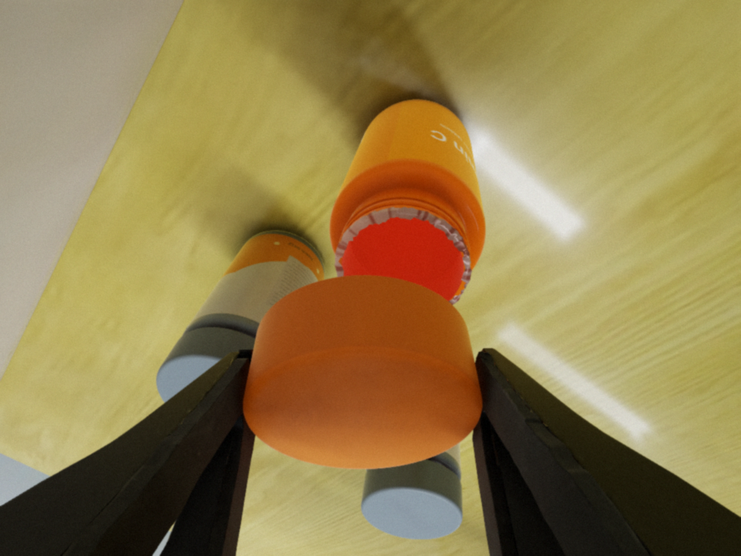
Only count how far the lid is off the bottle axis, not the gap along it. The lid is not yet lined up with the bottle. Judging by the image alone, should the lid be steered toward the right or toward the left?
Toward the right

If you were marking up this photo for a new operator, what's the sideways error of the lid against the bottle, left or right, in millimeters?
Left, 7 mm

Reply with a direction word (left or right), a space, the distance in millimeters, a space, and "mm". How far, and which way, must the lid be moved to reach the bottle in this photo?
right 7 mm

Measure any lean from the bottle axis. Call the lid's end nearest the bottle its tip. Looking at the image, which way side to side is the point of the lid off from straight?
Left

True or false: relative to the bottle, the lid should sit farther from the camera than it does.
False

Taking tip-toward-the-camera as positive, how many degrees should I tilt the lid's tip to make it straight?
-7 degrees
